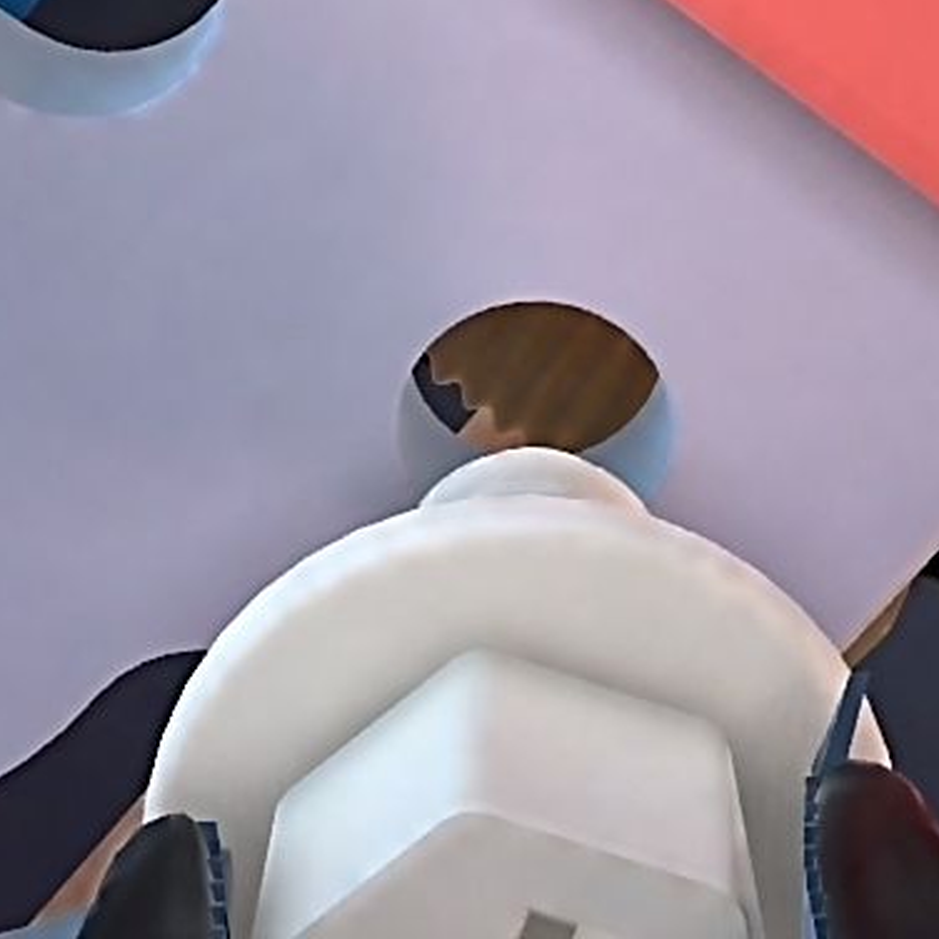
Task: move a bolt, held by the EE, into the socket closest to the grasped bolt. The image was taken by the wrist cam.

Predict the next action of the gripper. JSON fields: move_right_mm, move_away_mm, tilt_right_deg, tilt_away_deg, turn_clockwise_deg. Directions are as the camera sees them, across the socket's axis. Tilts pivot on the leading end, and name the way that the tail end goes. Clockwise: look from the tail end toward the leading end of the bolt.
{"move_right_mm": 0.3, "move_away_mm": -4.0, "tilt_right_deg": 0, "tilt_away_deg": 4, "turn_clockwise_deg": 0}
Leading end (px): (525, 548)
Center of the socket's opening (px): (534, 427)
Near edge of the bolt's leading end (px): (529, 437)
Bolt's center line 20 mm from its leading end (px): (517, 777)
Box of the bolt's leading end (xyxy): [407, 437, 643, 657]
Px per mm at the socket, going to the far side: 16.0
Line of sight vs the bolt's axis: 29°
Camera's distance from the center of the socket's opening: 13.8 cm

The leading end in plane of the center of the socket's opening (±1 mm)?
No
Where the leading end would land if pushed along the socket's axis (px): (527, 491)
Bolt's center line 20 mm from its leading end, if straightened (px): (517, 805)
